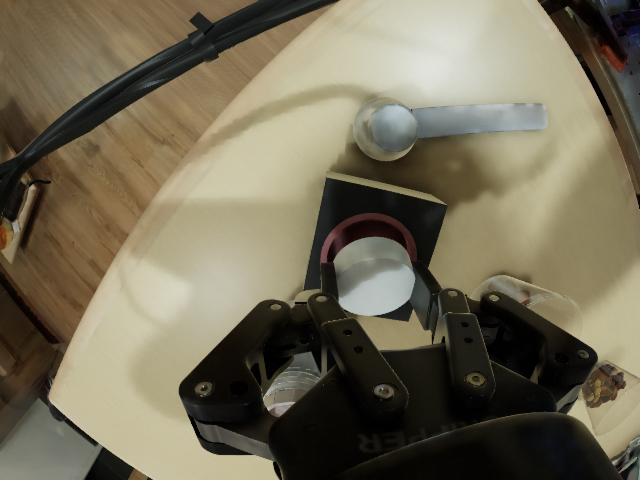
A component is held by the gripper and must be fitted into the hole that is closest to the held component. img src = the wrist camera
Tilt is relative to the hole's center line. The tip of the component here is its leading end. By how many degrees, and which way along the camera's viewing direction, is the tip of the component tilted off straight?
18° toward the camera
